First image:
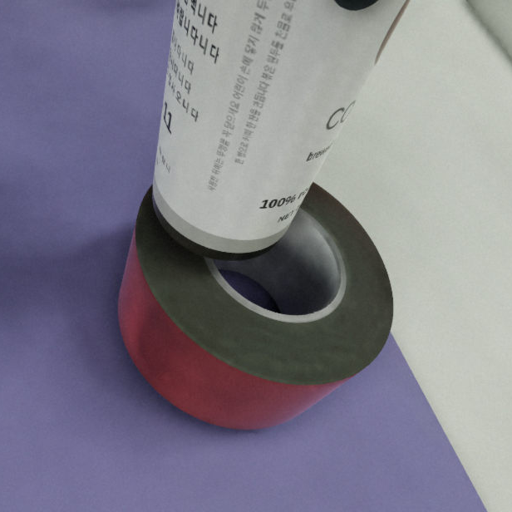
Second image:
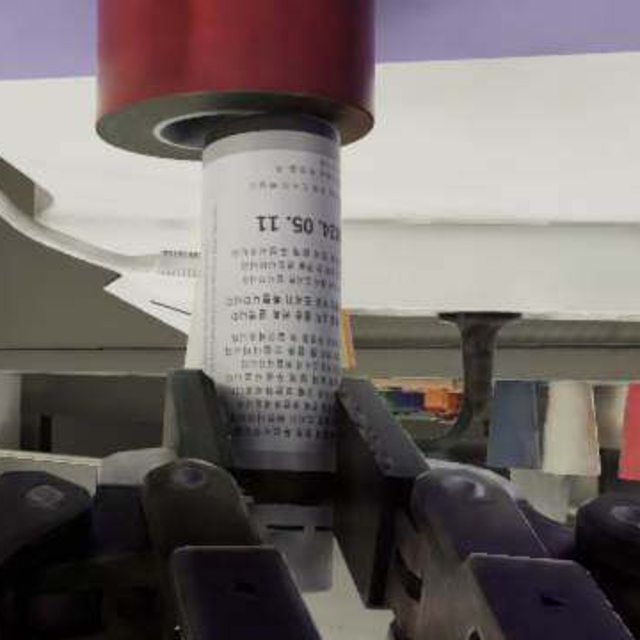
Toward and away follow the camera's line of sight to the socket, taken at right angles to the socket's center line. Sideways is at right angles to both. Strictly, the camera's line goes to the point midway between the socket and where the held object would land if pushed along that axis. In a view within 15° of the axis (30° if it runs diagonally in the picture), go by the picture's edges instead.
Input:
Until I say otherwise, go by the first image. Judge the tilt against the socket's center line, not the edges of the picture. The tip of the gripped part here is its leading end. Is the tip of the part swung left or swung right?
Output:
It's swung right.

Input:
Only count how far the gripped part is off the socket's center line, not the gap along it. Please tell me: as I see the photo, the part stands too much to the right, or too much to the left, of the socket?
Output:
Too much to the left

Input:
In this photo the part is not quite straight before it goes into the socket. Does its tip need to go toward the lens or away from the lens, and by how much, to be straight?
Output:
Toward the lens, 4°
